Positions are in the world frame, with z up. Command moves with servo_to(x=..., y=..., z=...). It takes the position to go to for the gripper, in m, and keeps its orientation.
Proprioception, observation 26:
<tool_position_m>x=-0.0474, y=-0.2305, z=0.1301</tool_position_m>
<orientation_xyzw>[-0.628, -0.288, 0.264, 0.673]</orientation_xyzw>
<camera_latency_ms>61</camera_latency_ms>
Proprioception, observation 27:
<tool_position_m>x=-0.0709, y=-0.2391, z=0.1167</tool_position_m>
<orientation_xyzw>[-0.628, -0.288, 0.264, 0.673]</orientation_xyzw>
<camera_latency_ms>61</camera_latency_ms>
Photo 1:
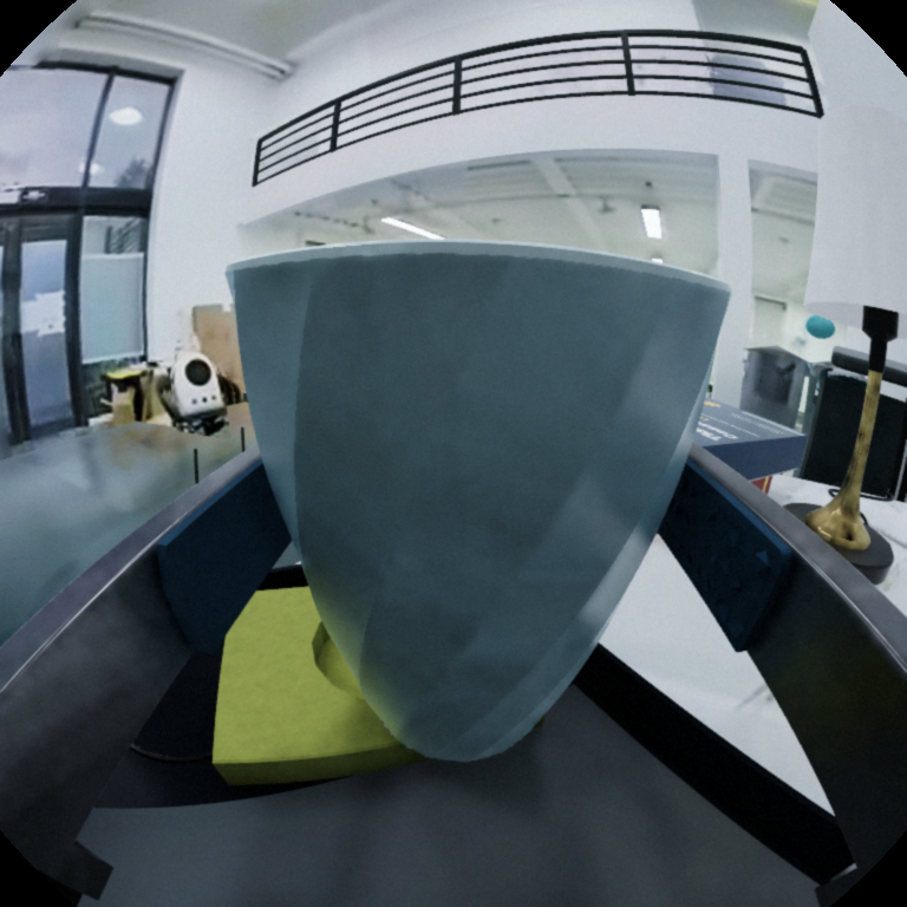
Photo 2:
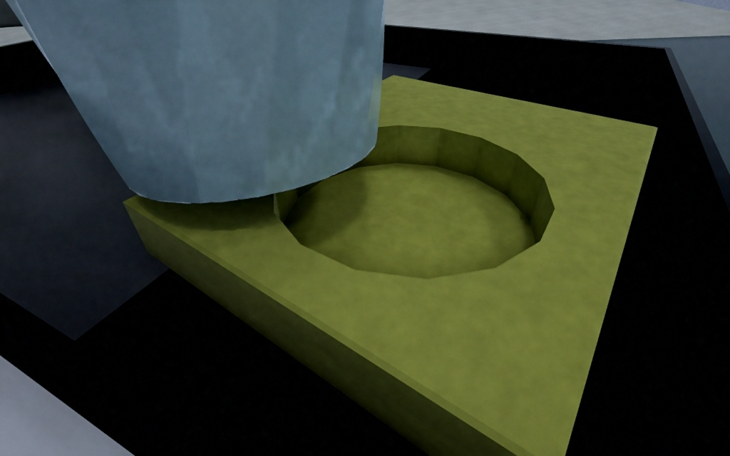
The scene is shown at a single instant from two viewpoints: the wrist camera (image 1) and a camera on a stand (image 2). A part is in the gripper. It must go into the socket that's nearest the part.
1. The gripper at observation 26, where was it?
x=-0.0474, y=-0.2305, z=0.1301
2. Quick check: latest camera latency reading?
61 ms
